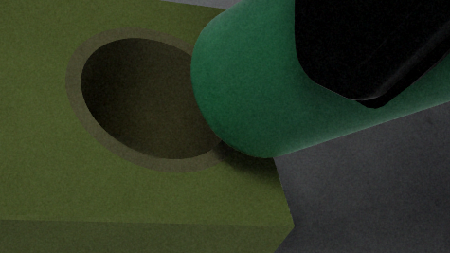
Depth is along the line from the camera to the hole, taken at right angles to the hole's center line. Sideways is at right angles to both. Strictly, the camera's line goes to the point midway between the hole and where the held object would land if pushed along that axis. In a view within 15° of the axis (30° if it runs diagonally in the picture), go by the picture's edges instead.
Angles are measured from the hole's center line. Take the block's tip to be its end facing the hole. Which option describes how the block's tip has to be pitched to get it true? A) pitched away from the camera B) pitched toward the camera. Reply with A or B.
B

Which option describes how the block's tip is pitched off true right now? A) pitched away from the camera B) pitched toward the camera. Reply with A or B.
A

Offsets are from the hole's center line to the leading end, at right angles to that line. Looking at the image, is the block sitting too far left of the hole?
No

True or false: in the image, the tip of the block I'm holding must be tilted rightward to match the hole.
True

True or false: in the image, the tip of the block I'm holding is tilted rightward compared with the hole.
False
